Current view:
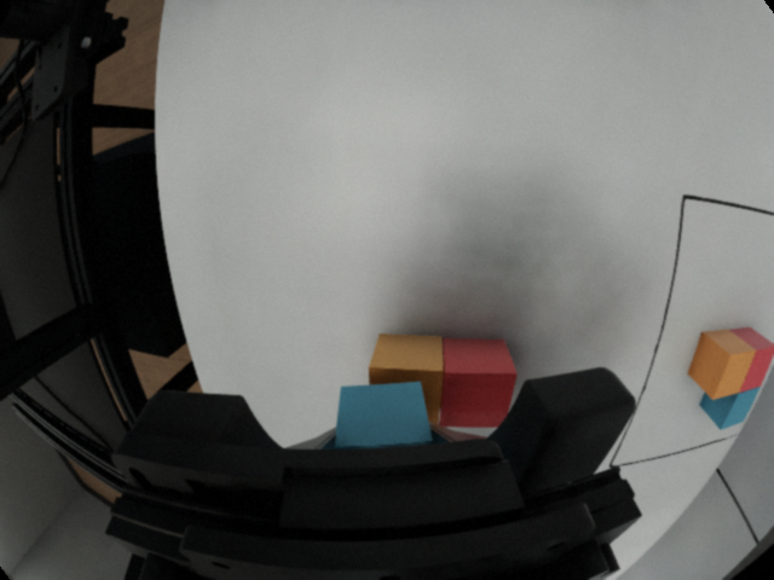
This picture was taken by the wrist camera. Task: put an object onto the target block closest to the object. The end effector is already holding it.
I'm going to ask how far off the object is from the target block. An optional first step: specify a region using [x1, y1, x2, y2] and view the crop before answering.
[270, 280, 490, 500]
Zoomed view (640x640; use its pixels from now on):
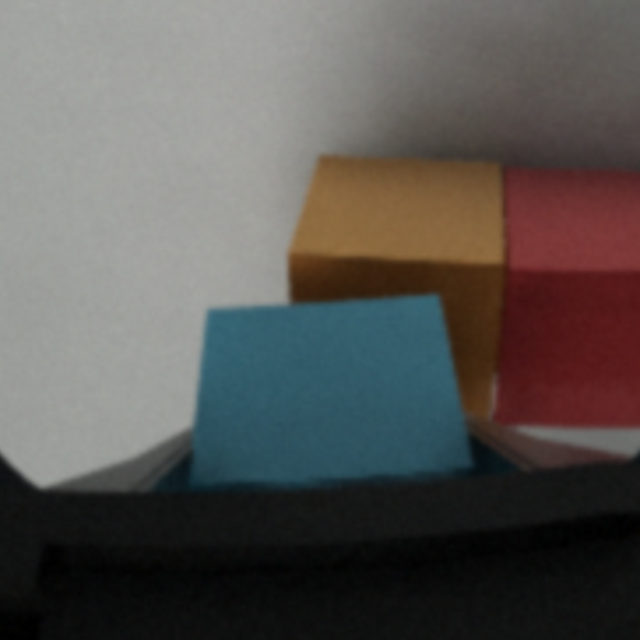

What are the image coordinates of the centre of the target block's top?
(393, 344)

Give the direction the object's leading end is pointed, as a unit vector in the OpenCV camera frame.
[-0.04, -0.39, 0.92]

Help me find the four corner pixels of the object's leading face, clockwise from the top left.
(206, 307), (439, 293), (437, 447), (234, 460)

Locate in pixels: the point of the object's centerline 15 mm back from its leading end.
(332, 444)

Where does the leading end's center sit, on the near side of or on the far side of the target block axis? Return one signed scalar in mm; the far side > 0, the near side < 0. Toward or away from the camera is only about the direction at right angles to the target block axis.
2

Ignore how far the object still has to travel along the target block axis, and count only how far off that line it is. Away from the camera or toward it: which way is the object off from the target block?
away

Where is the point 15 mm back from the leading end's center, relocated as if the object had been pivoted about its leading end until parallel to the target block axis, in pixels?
(317, 440)

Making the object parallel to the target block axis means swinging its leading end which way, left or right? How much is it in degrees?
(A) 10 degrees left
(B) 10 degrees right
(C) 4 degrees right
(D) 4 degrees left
B

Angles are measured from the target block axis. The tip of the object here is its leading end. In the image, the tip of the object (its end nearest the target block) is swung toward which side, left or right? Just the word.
left

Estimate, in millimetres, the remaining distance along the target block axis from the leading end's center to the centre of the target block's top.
13 mm

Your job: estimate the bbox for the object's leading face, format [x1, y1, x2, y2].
[206, 293, 439, 460]

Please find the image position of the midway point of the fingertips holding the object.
(323, 437)

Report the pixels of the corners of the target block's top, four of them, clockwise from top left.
(286, 251), (506, 263), (489, 424), (293, 411)

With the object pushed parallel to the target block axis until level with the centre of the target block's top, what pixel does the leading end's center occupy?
(339, 341)

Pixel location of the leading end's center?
(329, 384)
